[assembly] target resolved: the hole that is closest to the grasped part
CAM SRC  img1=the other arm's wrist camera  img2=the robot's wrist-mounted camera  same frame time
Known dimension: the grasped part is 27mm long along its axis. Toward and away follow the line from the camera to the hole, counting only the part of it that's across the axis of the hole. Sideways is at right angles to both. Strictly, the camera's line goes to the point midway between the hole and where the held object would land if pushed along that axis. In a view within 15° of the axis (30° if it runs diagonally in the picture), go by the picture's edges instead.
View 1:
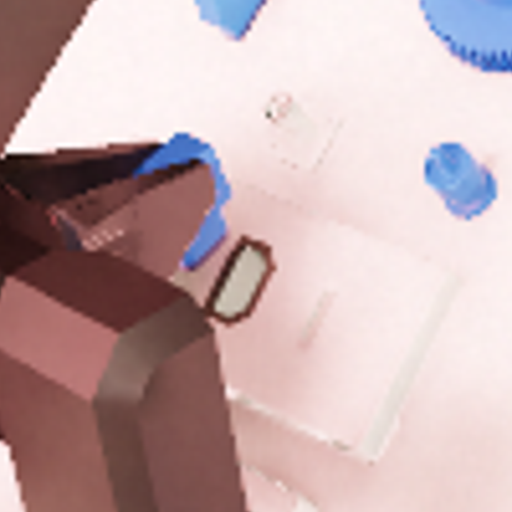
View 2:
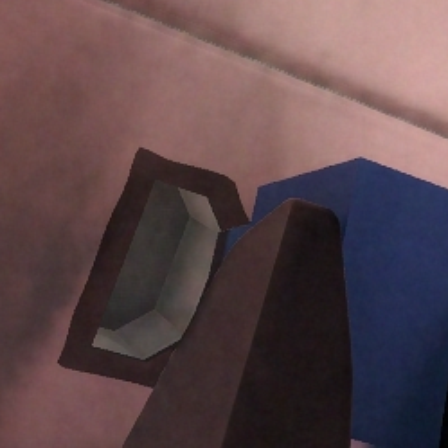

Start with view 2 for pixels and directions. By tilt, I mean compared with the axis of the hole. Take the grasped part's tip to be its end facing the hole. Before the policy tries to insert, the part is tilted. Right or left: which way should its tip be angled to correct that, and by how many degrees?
Right, 7.4 degrees
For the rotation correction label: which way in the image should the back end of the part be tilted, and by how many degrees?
Left, 7.4°
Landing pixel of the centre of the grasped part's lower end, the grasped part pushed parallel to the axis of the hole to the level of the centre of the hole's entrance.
(170, 277)
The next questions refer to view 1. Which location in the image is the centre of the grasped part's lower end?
(203, 248)
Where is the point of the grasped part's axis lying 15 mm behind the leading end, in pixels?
(183, 201)
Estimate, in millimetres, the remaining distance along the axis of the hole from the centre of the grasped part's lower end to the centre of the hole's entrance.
18.8 mm
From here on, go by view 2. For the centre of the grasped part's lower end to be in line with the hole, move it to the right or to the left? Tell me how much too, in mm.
left, 0.5 mm
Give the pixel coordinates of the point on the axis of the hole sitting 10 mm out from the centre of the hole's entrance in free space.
(198, 302)
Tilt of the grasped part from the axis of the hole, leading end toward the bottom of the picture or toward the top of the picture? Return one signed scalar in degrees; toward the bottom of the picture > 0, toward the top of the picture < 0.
19.0
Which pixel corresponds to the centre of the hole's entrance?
(165, 276)
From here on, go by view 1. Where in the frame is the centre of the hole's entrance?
(241, 282)
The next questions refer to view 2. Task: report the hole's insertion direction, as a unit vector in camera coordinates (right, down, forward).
[-0.44, -0.15, 0.89]
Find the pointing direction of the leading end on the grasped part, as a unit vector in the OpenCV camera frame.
[-0.52, 0.19, 0.83]
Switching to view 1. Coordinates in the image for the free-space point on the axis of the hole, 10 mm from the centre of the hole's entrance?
(220, 264)
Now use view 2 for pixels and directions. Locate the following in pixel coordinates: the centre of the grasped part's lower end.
(237, 329)
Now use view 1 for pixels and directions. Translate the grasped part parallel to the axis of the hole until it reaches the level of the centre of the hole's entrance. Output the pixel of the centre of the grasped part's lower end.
(242, 283)
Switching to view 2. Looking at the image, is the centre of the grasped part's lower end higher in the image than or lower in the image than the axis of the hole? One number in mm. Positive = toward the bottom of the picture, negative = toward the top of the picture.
0.2
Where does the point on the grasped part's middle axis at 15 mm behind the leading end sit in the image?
(320, 318)
